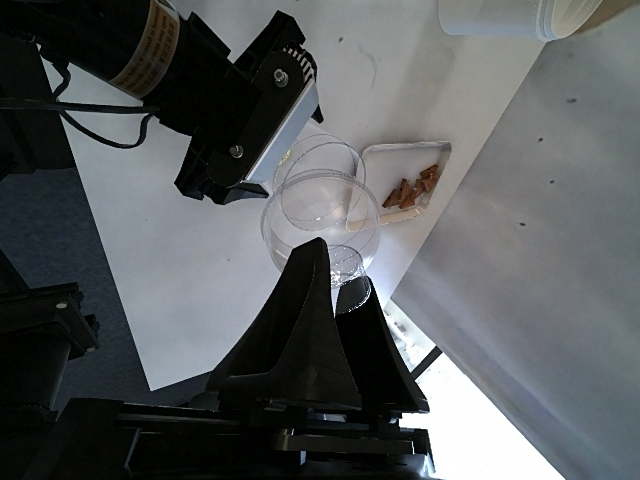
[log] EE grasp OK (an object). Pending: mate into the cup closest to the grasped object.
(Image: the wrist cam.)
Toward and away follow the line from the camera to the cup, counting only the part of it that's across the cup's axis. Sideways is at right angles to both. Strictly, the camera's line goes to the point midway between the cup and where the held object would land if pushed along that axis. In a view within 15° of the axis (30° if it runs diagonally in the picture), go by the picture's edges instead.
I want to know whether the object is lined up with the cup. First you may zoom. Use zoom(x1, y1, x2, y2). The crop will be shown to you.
zoom(190, 80, 450, 340)
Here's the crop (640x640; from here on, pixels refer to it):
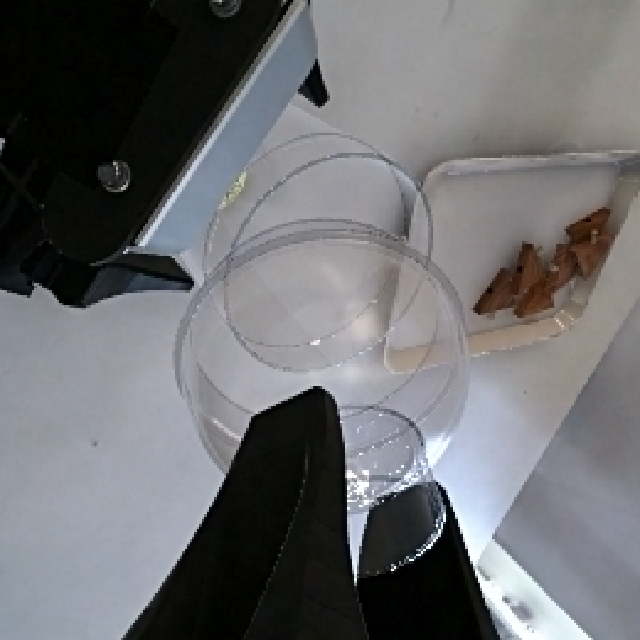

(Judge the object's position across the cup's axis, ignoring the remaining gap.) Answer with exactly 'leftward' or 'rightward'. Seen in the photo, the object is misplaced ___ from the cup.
leftward

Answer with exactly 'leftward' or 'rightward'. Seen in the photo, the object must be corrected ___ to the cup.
rightward

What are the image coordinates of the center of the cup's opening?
(335, 274)

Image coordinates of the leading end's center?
(317, 335)

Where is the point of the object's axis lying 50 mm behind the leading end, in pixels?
(341, 452)

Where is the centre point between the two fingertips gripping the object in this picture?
(359, 460)

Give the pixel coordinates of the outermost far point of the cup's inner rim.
(386, 331)

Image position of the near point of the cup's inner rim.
(267, 198)

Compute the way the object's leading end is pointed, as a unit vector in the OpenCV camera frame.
[-0.13, -0.67, 0.73]

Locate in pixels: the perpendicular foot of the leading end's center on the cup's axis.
(375, 312)

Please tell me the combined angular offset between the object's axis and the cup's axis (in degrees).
20 deg
